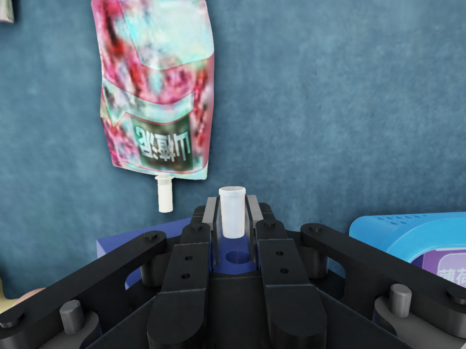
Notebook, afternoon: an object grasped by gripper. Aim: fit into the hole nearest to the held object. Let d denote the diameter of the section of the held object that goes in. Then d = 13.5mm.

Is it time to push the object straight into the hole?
Not yet. Tilt the object's rear end 4° to the right and 4° toward the viewer, pivoting on its leading end. Shift the object 3 mm to the right and 1 mm away from the viewer. Then push it straight in.
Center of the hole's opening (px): (238, 257)
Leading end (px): (233, 234)
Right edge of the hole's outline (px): (250, 257)
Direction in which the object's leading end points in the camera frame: [0.03, 0.99, 0.15]

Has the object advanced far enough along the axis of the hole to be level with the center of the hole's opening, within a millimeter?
No
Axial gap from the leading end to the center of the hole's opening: 15 mm
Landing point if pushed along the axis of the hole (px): (232, 257)
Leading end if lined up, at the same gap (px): (239, 234)
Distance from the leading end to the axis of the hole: 3 mm
